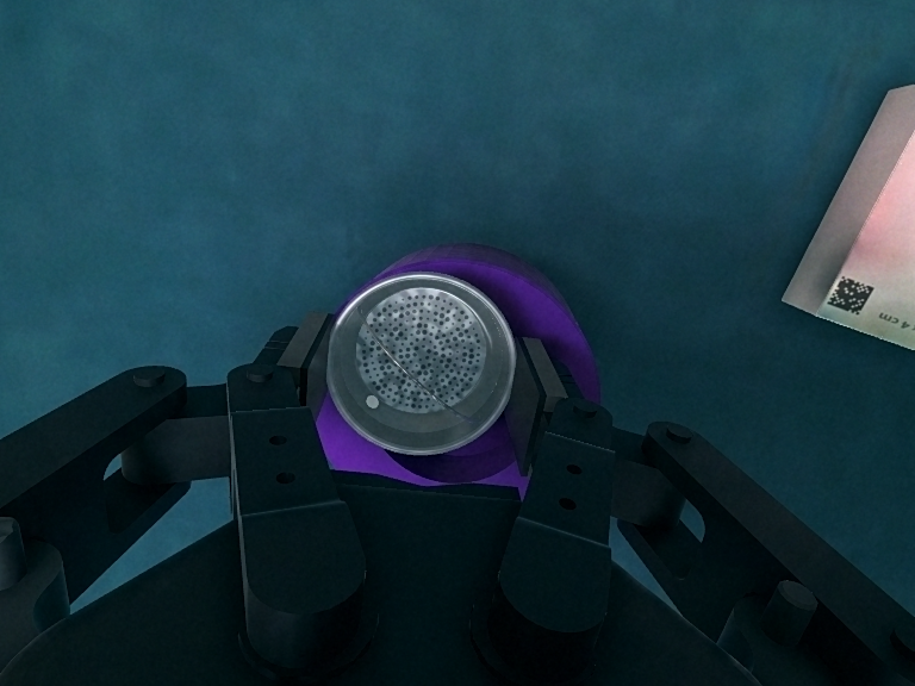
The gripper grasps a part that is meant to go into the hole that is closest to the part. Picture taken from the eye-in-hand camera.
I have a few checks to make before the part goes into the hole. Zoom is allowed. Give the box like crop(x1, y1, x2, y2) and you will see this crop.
crop(200, 50, 630, 480)
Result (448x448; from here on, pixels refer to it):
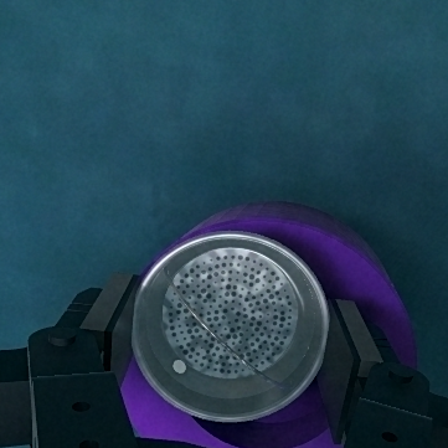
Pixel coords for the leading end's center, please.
(230, 315)
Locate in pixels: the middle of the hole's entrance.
(262, 371)
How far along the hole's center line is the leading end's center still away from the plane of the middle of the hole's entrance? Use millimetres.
2.9 mm
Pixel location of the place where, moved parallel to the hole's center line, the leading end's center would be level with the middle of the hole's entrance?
(232, 312)
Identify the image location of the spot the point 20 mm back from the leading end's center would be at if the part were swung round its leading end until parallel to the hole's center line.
(219, 339)
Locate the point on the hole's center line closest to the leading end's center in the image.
(261, 374)
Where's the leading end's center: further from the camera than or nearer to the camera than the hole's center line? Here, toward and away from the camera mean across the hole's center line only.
Nearer
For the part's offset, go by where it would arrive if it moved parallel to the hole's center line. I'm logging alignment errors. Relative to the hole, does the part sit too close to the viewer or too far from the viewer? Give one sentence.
It sits too close to the viewer.
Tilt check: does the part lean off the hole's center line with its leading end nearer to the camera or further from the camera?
Further
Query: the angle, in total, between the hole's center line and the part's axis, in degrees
9
